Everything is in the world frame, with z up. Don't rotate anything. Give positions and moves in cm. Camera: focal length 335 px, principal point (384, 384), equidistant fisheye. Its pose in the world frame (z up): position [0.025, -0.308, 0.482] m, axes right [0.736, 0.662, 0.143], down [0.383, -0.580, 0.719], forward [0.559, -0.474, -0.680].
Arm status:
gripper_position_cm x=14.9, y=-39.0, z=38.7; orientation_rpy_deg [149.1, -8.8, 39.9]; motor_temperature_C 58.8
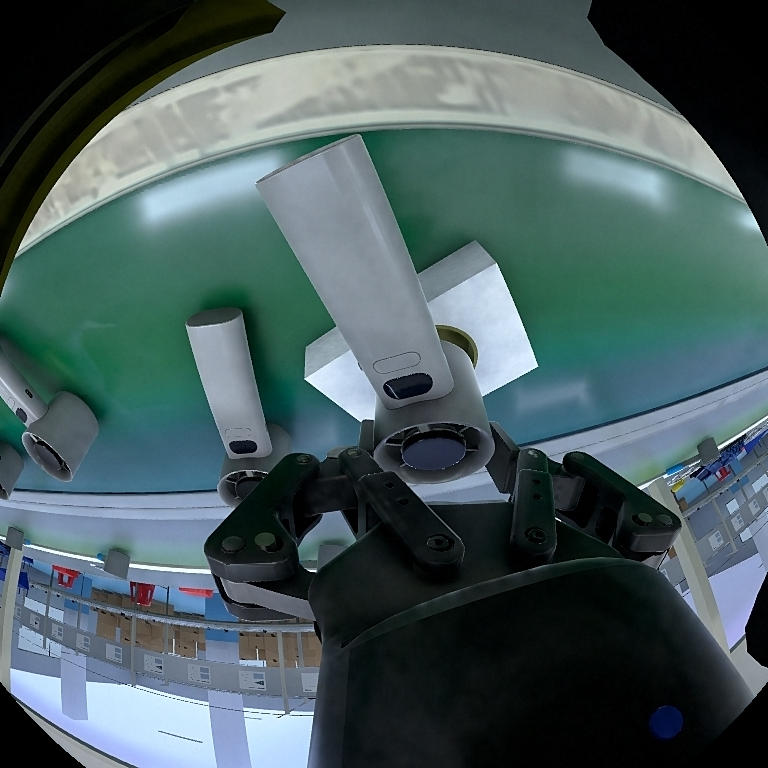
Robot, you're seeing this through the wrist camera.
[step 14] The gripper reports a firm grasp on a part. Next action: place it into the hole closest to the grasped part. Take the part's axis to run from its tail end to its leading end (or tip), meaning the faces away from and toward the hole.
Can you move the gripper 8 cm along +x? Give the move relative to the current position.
x=8.0, y=0.0, z=0.0
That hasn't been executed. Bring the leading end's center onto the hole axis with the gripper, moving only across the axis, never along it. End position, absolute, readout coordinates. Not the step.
x=15.3, y=-38.9, z=38.7
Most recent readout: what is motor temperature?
58.8 C
